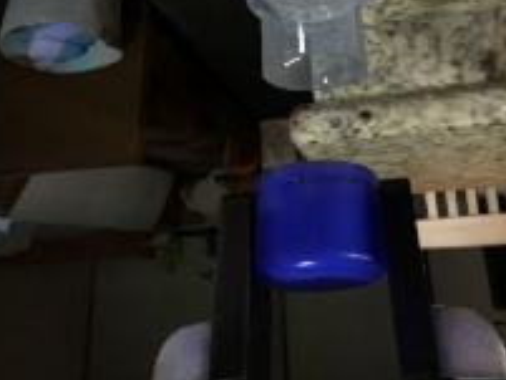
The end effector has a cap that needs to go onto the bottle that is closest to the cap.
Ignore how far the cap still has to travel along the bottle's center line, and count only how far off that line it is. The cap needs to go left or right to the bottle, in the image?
Right
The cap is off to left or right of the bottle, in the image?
Left
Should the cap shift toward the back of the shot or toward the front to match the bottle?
Toward the front
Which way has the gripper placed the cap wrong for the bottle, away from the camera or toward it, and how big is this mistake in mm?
Away from the camera, 14 mm.
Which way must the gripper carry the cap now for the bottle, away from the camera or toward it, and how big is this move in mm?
Toward the camera, 14 mm.
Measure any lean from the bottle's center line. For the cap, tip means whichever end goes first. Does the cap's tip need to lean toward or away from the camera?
It needs to lean toward the camera.
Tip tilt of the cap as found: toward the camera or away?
As found, the tip is tilted 12° away from the camera.
